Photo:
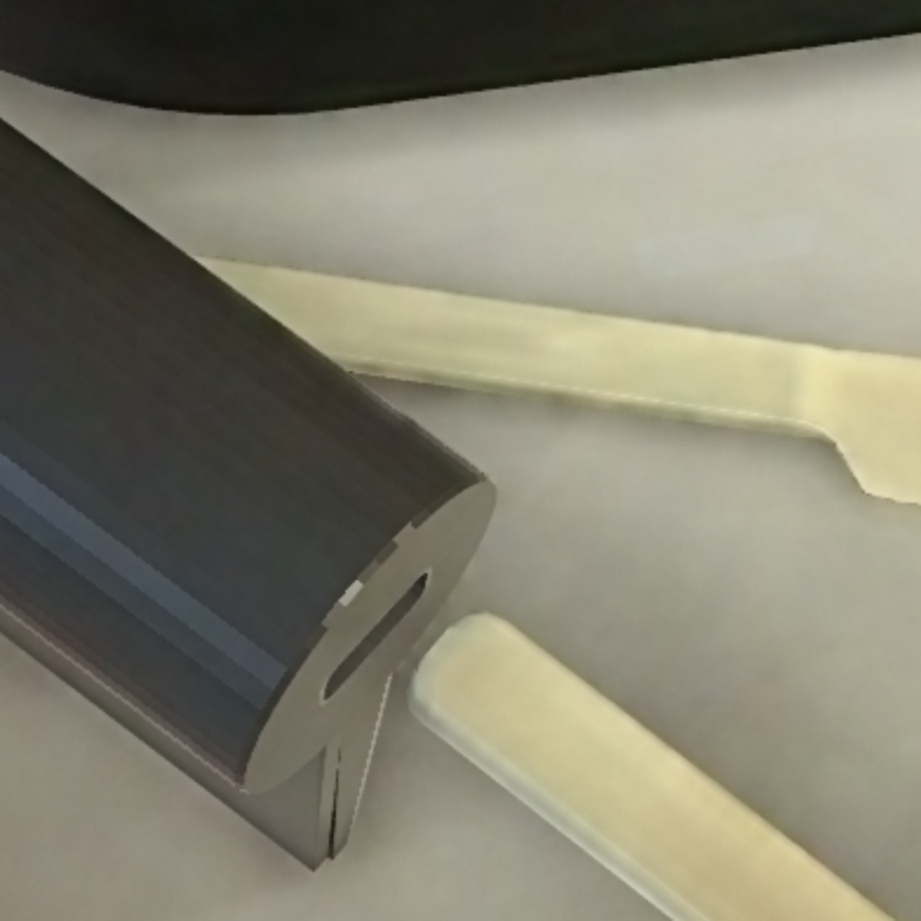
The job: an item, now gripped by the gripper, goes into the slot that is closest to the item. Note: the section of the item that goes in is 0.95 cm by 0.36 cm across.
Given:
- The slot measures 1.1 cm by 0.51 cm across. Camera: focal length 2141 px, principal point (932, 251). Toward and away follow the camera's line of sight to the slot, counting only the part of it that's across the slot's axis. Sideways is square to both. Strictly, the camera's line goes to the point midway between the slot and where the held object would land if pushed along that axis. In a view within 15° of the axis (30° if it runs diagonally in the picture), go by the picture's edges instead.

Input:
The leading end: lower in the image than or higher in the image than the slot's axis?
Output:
higher

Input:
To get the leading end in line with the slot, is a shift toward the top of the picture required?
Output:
no

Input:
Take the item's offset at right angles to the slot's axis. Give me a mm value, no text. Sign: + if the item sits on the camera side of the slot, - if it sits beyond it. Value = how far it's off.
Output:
-3

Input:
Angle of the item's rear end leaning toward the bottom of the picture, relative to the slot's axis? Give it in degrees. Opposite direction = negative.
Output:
1

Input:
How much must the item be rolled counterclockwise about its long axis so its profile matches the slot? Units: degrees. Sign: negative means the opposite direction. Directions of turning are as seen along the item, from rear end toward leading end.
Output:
0

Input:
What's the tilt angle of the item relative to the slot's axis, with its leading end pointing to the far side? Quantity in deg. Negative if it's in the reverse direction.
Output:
-6

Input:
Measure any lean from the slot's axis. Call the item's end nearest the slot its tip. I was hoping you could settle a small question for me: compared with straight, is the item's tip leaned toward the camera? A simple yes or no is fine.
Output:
Yes

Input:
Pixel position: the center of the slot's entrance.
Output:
(376, 635)

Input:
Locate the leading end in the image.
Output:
(433, 646)

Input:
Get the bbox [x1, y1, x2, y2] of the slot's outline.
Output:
[322, 566, 429, 706]

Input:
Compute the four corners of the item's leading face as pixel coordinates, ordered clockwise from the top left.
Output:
(476, 594), (467, 610), (390, 700), (398, 684)

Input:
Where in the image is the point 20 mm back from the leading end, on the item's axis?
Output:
(650, 815)

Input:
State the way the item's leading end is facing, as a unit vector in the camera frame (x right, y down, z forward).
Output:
[-0.79, -0.61, 0.02]

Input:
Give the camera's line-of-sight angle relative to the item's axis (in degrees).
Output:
85

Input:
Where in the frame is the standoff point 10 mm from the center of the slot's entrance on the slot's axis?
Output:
(487, 718)

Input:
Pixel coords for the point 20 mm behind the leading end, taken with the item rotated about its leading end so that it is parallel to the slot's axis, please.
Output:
(653, 810)

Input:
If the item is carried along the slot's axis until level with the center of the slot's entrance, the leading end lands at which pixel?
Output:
(398, 620)
